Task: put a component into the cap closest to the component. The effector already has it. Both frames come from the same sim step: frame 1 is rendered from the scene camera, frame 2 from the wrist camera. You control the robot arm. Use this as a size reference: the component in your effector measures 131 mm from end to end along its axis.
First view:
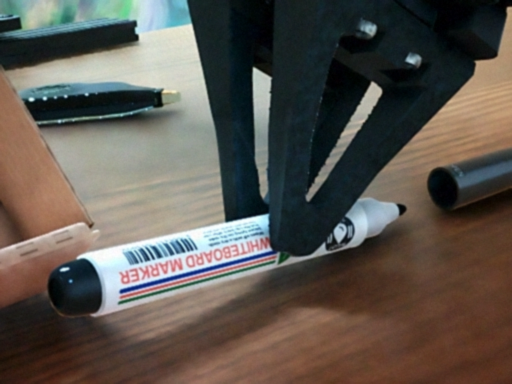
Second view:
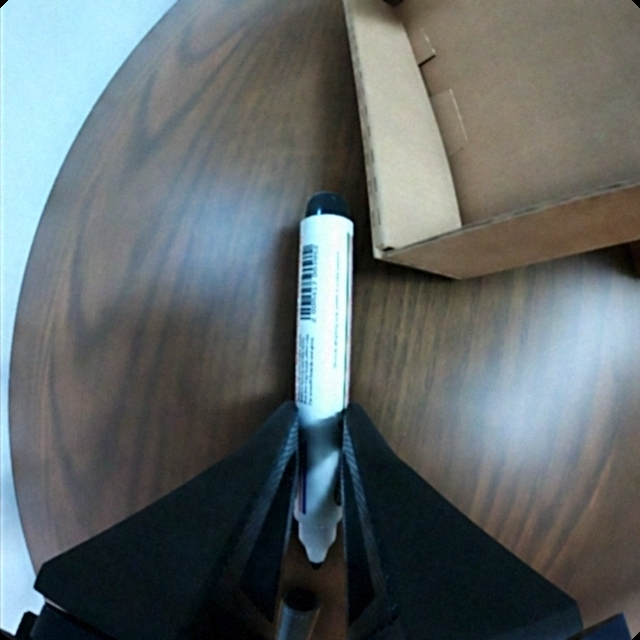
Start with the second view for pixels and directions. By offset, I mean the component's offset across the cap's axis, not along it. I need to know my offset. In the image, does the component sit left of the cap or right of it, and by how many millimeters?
Right of it, 2.4 mm
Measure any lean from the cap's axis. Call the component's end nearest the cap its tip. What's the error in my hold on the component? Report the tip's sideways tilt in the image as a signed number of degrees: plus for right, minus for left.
8°
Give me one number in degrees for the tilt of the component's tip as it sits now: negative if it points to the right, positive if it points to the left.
-8°
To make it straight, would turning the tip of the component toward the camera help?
Yes
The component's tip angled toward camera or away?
away
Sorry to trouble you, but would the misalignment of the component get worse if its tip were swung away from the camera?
Yes
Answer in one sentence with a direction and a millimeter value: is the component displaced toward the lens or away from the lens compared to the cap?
It is displaced 3.3 mm away from the lens.
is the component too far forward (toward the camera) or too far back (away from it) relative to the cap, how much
too far back, 3.3 mm
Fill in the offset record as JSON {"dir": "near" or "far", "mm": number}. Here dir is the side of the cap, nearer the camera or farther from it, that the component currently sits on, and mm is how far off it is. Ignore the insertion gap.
{"dir": "far", "mm": 3.3}
